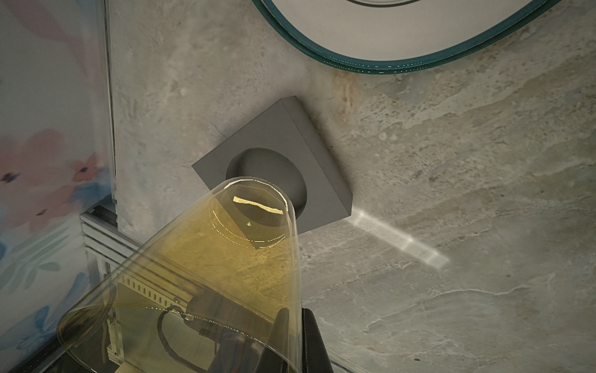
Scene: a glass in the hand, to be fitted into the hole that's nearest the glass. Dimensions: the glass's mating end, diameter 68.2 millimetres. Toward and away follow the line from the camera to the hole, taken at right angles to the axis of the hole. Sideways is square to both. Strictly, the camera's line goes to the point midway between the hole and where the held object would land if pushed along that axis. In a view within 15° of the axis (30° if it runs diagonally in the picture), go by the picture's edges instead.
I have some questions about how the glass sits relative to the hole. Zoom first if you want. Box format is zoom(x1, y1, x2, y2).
zoom(90, 3, 460, 373)
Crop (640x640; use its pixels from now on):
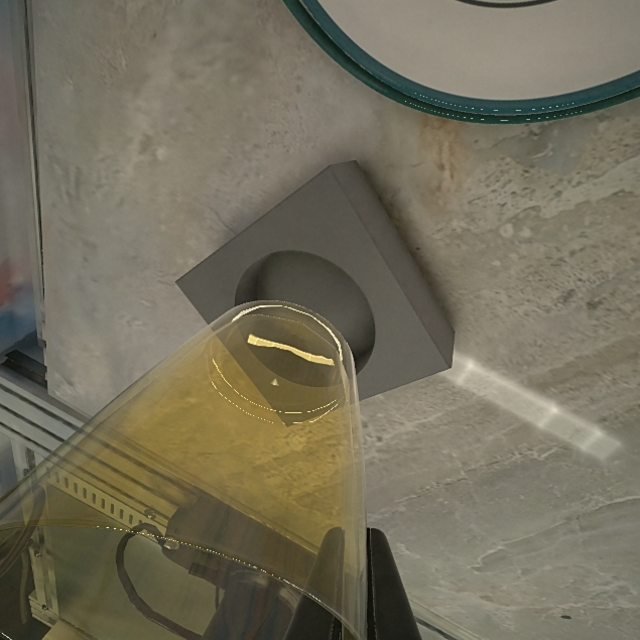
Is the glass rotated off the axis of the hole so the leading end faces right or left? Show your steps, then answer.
Leading end at (281, 363)
50 mm back along its center line: (237, 466)
If it were straight, that would be at (205, 452)
The difference has a component of 33.0 px right
At about 3.34 px/mm, that's 33.0 / 3.34 = 9.9 mm
Its tail end leans asin(9.9 / 50) = 11° that way, so its leading end points left
Final answer: left
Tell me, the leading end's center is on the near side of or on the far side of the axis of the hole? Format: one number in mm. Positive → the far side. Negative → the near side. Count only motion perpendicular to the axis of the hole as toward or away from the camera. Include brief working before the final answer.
Leading end at (281, 363), hole at (301, 324)
Gap along the axis ≈ 21.8 mm
Pushed straight in, it lands at (302, 338)
Its miss has a component of 10.0 px to the far side
Scale that way ≈ 1.73 px/mm
Offset = 10.0 / 1.73 = 5.8 mm
Final answer: 5.8
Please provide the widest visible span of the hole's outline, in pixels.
152 px
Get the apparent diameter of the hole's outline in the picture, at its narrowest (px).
123 px
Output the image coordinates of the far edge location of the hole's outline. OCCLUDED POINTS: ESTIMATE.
(265, 366)
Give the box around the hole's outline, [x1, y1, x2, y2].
[234, 250, 375, 386]
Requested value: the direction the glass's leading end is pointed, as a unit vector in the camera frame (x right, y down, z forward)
[0.08, -0.51, 0.86]
